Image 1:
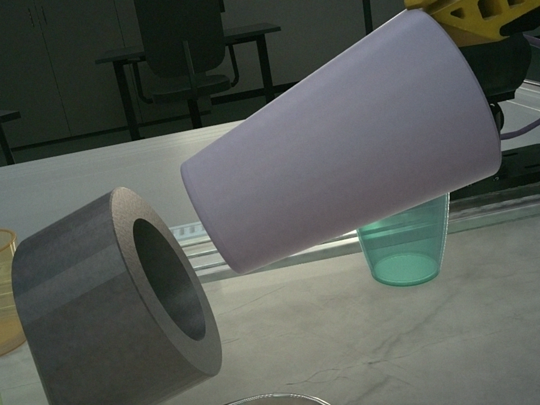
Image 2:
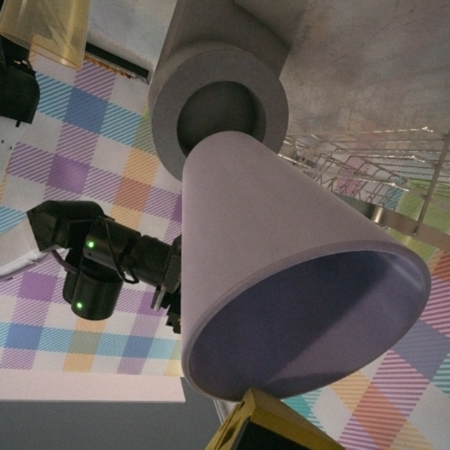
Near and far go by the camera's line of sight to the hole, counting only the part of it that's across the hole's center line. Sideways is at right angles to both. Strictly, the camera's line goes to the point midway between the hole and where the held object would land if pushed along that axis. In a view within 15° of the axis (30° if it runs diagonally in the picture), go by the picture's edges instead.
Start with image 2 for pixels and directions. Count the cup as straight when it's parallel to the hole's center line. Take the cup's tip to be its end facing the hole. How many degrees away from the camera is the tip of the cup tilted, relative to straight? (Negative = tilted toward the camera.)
2°

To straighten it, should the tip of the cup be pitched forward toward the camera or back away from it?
The tip should be pitched forward toward the camera.

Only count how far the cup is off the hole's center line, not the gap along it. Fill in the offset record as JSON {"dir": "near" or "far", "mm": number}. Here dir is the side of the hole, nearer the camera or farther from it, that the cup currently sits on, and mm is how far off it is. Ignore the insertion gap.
{"dir": "far", "mm": 13.2}

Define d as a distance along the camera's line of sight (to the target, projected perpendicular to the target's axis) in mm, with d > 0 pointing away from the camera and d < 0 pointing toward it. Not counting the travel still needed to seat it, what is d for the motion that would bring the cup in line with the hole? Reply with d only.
-13.2

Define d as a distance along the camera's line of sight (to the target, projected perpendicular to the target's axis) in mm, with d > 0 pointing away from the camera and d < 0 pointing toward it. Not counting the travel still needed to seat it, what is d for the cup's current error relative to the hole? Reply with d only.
13.2

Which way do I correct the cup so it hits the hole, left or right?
right

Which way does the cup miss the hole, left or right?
left
